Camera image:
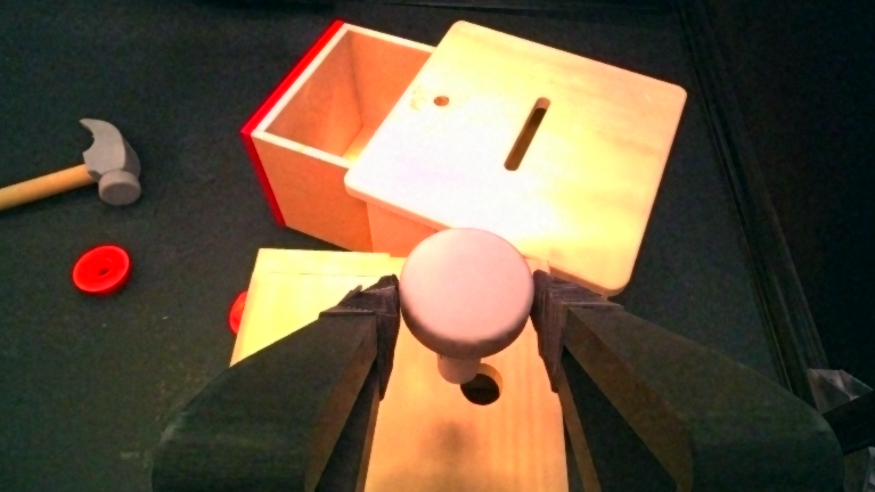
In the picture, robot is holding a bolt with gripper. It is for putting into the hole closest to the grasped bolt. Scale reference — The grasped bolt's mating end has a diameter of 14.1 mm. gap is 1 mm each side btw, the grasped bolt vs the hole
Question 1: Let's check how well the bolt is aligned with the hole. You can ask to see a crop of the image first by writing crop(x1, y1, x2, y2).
crop(350, 260, 530, 440)
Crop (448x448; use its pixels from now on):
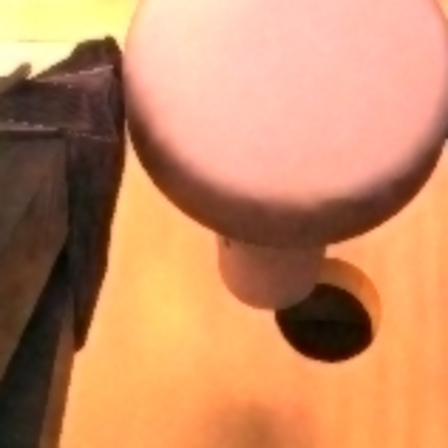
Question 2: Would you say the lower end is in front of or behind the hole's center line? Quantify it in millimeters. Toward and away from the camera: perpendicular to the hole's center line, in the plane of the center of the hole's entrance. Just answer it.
in front, 6.1 mm
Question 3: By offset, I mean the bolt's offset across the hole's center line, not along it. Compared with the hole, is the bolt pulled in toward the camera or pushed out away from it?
Pulled in
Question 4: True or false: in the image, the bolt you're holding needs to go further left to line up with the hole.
False
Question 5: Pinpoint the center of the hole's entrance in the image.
(328, 308)
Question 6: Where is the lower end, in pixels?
(269, 261)
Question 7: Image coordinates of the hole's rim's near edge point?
(318, 361)
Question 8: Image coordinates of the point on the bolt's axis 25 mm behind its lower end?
(278, 181)
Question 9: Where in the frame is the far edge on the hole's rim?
(337, 258)
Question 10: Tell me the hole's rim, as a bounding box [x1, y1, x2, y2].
[274, 257, 382, 362]
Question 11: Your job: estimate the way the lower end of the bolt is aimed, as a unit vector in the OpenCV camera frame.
[-0.01, 0.55, 0.83]
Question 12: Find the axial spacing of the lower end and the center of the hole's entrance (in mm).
30.2 mm
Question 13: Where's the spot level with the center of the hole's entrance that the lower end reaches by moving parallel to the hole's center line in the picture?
(259, 333)
